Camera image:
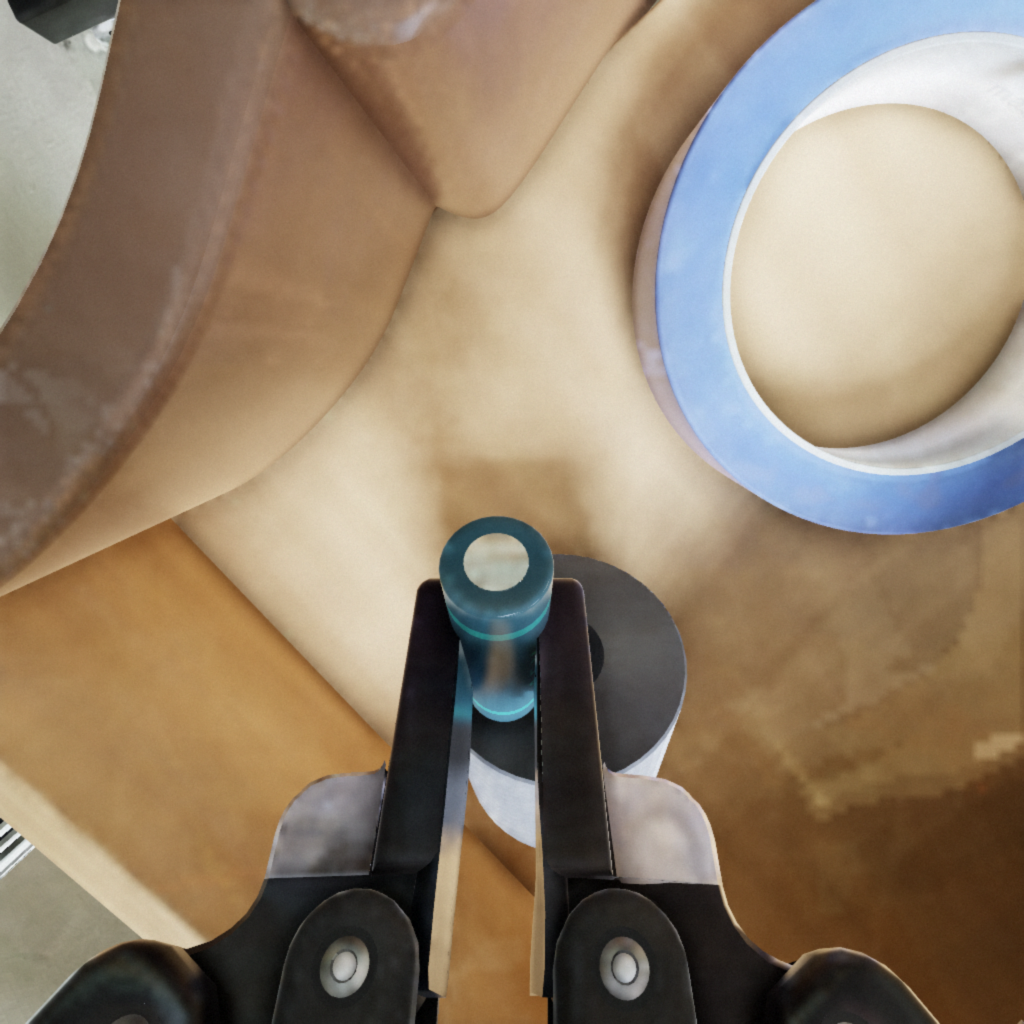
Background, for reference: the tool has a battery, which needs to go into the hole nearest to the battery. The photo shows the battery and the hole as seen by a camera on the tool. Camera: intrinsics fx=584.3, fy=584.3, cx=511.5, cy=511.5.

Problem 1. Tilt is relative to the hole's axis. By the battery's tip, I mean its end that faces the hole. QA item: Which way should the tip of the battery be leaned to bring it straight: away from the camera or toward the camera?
The tip should be leaned 8° toward the camera.
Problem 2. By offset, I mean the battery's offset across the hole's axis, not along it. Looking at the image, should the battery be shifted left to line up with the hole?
No
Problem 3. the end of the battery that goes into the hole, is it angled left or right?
left
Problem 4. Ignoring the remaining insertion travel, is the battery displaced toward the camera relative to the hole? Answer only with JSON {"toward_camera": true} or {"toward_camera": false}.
{"toward_camera": true}
